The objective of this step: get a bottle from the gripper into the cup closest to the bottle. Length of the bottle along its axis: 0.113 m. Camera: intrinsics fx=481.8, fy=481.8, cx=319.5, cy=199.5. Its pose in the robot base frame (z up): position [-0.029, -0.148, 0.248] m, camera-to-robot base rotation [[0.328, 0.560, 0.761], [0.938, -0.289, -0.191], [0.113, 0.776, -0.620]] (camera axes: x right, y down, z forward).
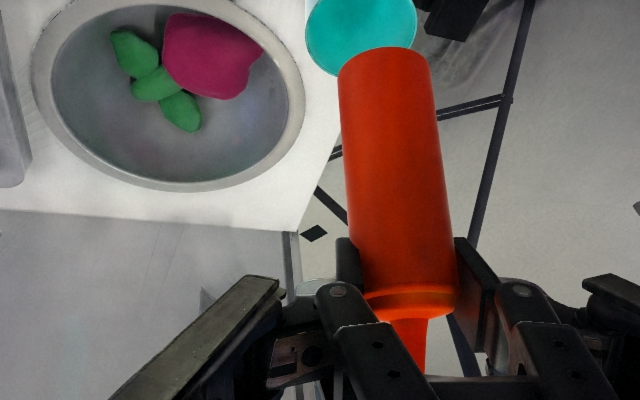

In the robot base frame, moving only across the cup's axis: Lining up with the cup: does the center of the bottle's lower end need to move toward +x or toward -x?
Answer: -x
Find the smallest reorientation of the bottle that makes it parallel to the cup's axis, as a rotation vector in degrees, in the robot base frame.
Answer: [-10, -15, 0]
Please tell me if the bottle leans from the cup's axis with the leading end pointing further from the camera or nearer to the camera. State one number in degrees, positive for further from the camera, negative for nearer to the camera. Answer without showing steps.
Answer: -15.1
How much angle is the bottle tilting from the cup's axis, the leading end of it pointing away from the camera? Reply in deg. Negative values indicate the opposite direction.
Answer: -15.1
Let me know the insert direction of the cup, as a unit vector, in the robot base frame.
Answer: [0.00, 0.00, -1.00]
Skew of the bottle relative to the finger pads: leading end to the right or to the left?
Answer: left
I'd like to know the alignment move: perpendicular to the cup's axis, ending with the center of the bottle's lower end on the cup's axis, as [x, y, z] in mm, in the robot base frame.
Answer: [-0.8, -3.3, 0.0]
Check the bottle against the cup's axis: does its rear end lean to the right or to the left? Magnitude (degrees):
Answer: left, 9.4 degrees
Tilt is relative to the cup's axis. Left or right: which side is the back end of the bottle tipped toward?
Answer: Left
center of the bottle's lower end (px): [382, 74]
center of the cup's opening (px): [361, 33]
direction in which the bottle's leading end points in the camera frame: [-0.04, -0.93, 0.36]
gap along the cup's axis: 29.6 mm
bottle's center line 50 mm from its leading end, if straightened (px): [412, 169]
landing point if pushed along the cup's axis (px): [369, 32]
